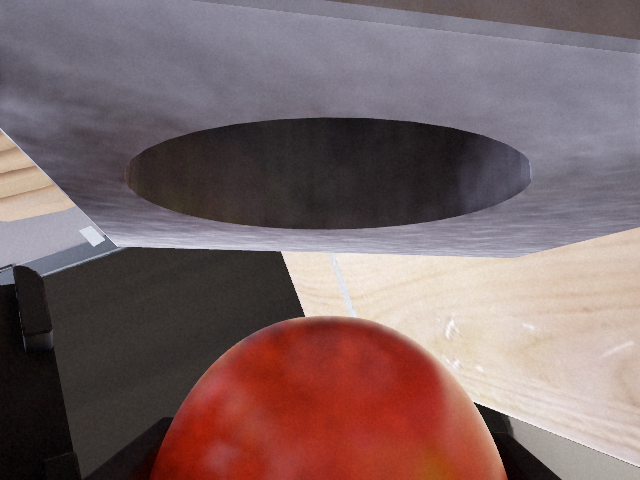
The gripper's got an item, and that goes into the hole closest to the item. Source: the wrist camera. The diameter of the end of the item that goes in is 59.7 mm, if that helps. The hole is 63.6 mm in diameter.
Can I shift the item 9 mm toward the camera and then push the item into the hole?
Yes. It's already straight, so go ahead.

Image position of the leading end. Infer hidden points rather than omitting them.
[327, 315]

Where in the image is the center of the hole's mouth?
[327, 193]

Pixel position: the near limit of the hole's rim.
[327, 117]

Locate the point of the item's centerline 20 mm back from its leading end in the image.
[328, 435]

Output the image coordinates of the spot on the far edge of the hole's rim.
[327, 229]

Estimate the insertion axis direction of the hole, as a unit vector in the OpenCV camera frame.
[0.00, -0.99, 0.17]

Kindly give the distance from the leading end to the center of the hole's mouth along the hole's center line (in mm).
20 mm

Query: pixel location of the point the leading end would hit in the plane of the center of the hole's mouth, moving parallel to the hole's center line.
[327, 205]

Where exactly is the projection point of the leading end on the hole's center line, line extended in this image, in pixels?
[328, 313]
